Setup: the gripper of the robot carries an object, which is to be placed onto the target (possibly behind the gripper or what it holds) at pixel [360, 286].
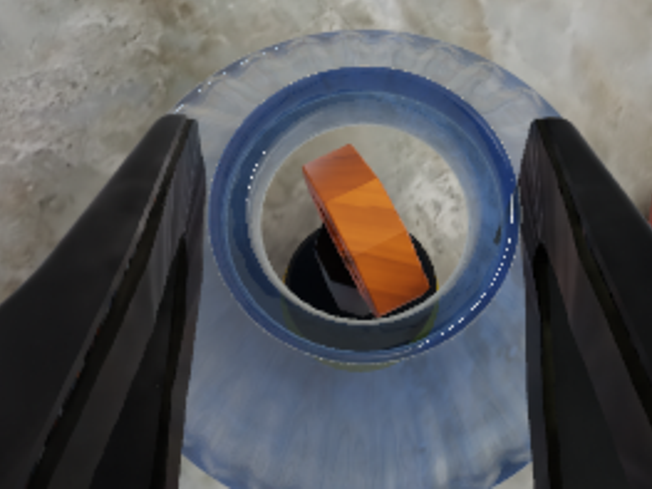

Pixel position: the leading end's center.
[362, 271]

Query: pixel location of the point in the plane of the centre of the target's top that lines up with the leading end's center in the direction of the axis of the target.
[362, 274]

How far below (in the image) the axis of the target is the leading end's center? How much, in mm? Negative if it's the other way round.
-2.4

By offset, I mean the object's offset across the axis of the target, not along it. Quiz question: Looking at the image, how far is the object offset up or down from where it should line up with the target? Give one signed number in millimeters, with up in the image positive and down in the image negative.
+2.4 mm

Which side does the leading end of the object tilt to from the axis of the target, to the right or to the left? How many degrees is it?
0°
